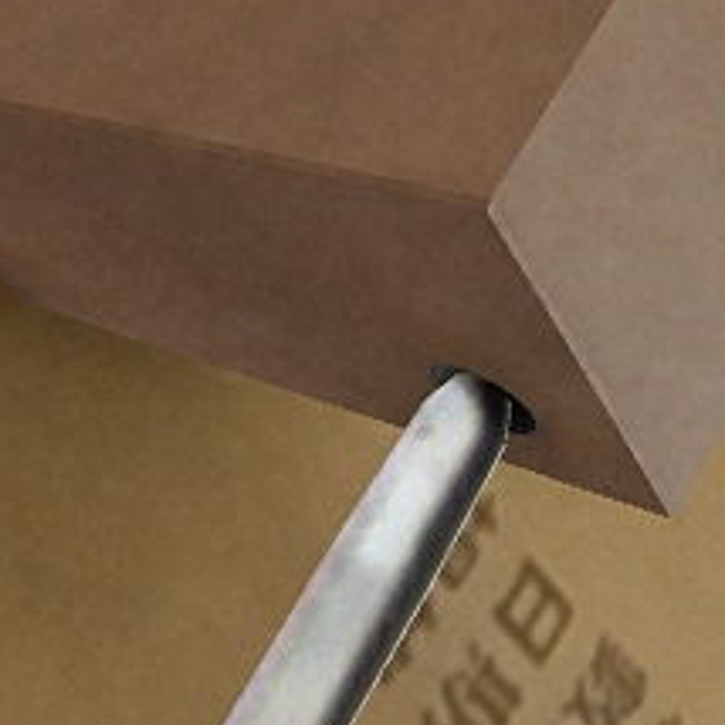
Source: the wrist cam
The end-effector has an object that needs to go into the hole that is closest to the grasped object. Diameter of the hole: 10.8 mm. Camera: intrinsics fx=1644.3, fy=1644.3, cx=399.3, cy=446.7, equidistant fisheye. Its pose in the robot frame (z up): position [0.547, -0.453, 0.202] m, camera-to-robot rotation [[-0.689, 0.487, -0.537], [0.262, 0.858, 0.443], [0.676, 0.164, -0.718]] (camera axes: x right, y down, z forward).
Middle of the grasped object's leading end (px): (485, 388)
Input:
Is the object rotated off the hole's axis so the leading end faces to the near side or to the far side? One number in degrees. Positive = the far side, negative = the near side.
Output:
+1
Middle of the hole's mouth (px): (485, 400)
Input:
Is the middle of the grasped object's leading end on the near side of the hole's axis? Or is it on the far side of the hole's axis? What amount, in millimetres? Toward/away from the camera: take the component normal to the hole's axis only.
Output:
7.4 mm to the near side
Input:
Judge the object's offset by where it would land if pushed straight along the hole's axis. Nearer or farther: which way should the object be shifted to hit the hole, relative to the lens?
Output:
Farther
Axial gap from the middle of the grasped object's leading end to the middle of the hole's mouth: 1.5 mm
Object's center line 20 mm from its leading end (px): (376, 574)
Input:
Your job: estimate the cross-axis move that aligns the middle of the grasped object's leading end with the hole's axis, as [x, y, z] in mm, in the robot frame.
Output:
[-2.5, 4.9, -5.0]
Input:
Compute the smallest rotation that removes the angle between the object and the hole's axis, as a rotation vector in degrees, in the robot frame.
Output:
[-1, 1, 1]
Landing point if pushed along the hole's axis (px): (493, 374)
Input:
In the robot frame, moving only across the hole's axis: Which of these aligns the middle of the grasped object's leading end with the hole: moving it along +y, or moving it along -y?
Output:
+y
